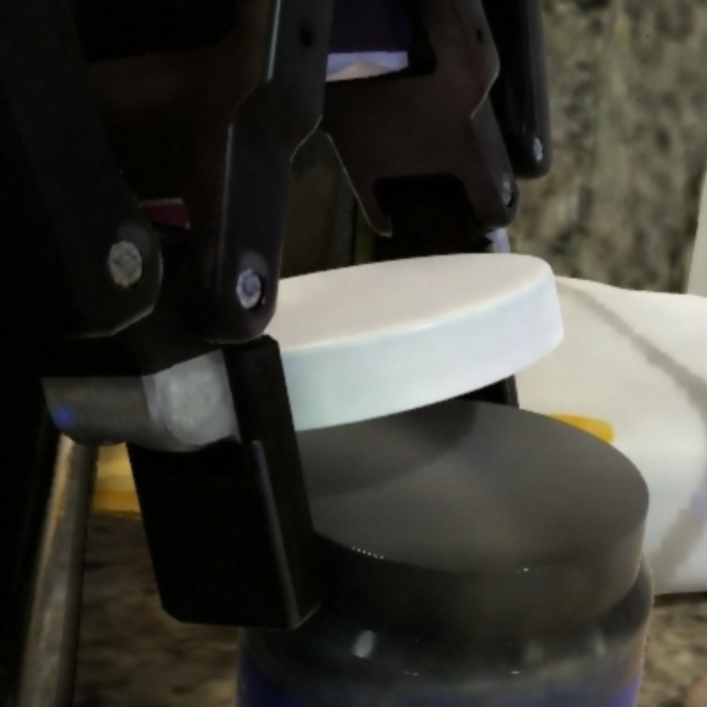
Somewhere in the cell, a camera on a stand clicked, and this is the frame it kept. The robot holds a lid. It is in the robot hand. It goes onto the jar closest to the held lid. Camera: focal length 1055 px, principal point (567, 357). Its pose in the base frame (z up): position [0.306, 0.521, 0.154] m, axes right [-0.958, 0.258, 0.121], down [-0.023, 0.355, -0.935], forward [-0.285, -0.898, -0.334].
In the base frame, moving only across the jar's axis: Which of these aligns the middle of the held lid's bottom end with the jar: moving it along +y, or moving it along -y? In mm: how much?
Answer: 11.1 mm +y
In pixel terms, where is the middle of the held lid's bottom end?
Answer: (354, 365)
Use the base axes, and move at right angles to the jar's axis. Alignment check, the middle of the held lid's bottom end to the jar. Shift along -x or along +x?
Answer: -x
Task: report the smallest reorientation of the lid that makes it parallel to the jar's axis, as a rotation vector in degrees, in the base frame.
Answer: [-9, -14, 0]
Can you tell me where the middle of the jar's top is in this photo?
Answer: (462, 468)
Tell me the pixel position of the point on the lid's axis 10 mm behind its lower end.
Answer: (341, 303)
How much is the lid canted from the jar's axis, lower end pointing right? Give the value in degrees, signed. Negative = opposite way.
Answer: 15
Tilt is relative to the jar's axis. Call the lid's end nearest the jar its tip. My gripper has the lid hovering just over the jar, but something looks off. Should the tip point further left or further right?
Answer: Further left.
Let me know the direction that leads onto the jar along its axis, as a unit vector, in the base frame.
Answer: [0.00, 0.00, -1.00]
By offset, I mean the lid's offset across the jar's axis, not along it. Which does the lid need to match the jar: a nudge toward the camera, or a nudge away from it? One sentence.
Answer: It needs a nudge toward the camera.
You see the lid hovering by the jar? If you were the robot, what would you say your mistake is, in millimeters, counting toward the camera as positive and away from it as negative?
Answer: -8.5 mm
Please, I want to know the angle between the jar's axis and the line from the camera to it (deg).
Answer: 64
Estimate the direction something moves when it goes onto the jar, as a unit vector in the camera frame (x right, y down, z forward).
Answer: [-0.12, 0.93, 0.33]
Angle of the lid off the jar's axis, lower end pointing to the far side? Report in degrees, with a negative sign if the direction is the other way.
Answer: -7
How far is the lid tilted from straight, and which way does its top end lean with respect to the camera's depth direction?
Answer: 7 degrees, top end away from the camera
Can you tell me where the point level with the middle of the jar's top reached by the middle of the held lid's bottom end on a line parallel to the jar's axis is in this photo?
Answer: (350, 438)
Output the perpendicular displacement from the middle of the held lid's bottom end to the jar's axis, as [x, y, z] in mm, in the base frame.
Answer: [-16.2, 11.1, 0.0]
